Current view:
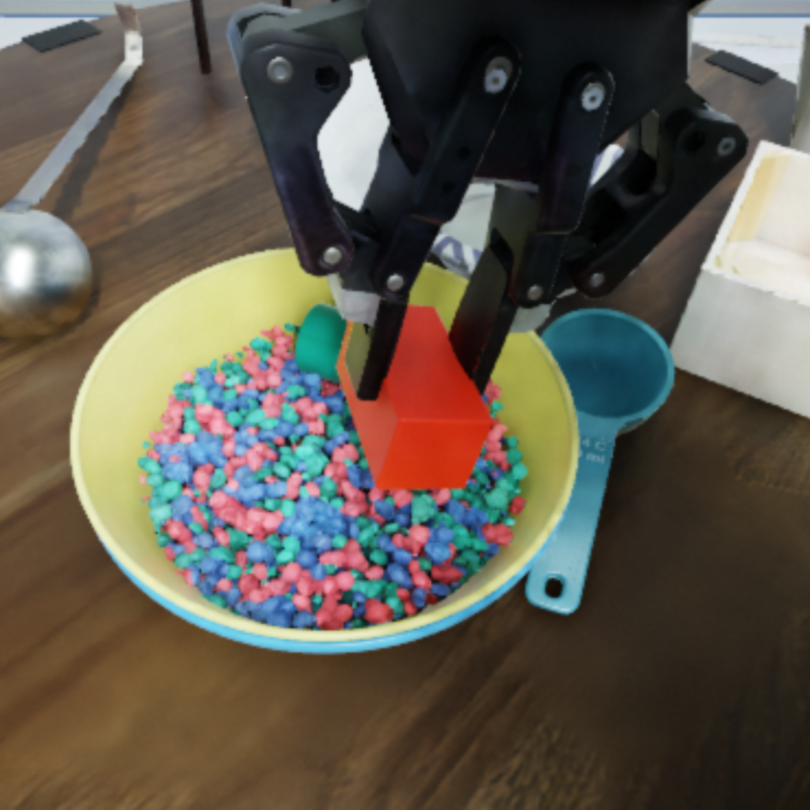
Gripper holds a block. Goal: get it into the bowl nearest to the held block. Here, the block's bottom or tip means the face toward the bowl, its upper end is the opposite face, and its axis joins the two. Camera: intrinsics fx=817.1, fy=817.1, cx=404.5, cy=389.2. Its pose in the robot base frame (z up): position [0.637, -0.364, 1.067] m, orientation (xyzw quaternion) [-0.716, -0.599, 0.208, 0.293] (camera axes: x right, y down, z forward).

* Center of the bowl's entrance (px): [332, 406]
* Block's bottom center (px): [396, 425]
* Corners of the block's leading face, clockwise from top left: [334, 367], [413, 370], [465, 490], [375, 492]
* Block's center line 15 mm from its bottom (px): [407, 389]
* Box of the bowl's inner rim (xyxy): [82, 255, 570, 630]
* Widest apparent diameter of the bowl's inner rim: 488 px
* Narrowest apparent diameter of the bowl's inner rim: 373 px
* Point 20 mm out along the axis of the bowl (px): [332, 367]
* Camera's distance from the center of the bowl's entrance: 29.1 cm
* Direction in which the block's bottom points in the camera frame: [-0.25, 0.77, 0.59]
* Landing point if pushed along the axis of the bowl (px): [394, 450]
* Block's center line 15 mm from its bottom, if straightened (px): [398, 394]
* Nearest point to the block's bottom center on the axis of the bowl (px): [332, 380]
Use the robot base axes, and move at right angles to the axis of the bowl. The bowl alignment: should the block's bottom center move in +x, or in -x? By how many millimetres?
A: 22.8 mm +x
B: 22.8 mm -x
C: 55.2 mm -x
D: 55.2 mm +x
B
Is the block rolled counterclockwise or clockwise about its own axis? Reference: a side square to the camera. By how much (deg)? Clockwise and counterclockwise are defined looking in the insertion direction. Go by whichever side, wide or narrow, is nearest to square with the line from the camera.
27° counterclockwise
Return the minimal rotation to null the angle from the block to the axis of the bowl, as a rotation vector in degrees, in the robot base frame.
[13, 8, 0]
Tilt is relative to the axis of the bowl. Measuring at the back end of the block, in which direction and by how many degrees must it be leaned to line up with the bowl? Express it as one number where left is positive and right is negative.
+12°
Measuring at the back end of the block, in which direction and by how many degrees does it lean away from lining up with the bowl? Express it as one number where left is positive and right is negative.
-12°
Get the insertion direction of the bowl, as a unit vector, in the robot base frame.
[0.00, 0.00, -1.00]
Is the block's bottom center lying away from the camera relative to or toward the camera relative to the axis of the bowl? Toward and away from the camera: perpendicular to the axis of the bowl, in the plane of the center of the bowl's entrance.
Toward
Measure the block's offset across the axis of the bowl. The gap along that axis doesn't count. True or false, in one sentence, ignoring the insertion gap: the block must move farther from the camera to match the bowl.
True, it must move farther from the camera.
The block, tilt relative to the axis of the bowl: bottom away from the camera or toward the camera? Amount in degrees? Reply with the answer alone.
10° toward
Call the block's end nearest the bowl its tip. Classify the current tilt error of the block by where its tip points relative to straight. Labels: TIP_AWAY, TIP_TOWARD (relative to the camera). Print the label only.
TIP_TOWARD
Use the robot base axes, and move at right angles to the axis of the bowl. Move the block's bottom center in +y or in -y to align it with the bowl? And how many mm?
17.8 mm -y
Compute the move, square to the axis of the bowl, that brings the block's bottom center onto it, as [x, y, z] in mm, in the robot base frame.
[-22.8, -17.8, 0.0]
